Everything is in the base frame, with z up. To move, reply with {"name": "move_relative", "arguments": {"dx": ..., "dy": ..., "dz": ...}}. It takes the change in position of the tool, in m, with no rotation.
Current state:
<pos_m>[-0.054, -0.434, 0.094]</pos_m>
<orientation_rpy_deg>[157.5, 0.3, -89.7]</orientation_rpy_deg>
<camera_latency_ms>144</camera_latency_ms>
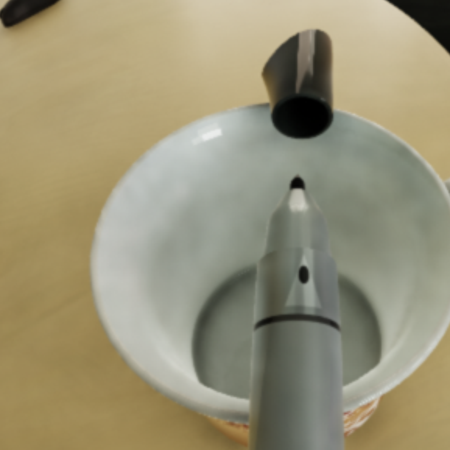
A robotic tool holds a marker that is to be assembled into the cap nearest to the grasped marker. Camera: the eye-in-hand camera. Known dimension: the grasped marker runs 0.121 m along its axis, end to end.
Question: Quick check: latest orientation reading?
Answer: [157.5, 0.3, -89.7]

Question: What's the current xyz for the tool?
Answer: [-0.054, -0.434, 0.094]
